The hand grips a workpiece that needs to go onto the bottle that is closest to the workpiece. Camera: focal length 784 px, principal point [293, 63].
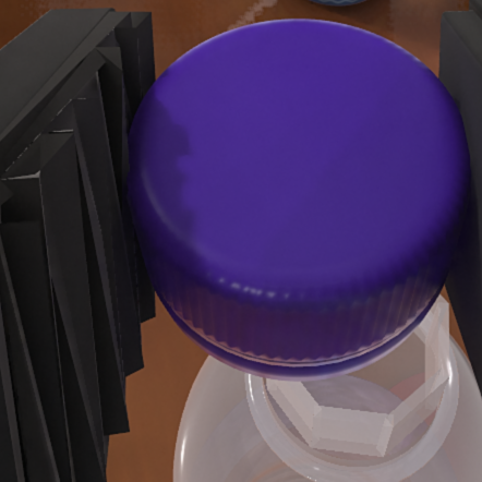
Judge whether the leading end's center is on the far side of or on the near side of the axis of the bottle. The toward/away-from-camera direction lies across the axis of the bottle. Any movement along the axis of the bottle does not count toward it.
near side
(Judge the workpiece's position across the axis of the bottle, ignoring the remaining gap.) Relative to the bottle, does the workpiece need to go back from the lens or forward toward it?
Back from the lens, 3 mm.
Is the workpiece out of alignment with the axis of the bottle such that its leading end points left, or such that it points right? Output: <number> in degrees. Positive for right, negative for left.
1
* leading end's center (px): [297, 232]
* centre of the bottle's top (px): [359, 327]
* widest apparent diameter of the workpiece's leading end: 300 px
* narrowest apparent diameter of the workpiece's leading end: 267 px
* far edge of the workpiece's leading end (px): [315, 115]
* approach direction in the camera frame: [-0.01, 0.67, 0.75]
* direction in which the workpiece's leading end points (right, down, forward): [0.00, 0.67, 0.75]
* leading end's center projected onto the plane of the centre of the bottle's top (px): [293, 344]
